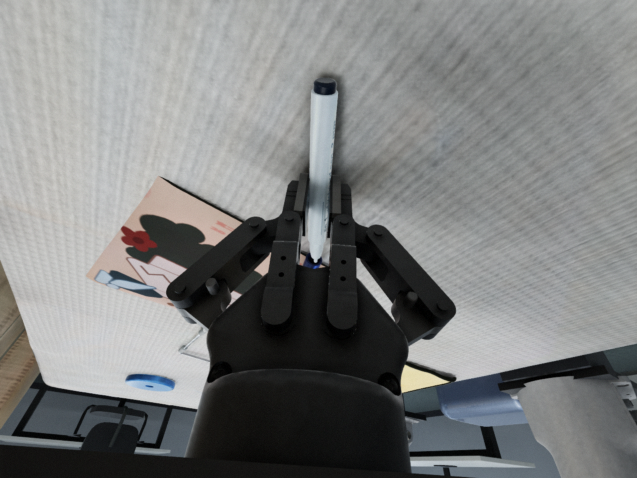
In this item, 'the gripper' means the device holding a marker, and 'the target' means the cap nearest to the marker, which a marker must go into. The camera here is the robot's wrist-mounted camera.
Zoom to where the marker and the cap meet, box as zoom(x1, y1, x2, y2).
zoom(280, 210, 380, 310)
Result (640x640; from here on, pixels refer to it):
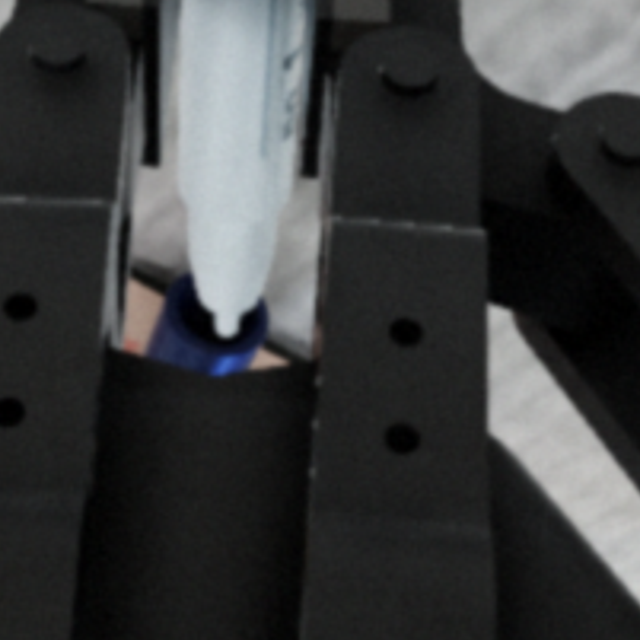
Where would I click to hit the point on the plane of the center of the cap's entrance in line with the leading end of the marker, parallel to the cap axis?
(212, 359)
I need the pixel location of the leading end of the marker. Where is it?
(226, 328)
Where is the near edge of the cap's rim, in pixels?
(203, 341)
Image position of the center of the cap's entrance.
(218, 310)
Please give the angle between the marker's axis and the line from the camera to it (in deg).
41°
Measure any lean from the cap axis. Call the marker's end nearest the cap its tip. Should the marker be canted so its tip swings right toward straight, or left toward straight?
Left
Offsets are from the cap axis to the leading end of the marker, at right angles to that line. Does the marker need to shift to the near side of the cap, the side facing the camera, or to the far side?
far
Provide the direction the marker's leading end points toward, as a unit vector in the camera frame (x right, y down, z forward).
[-0.04, 0.71, 0.71]
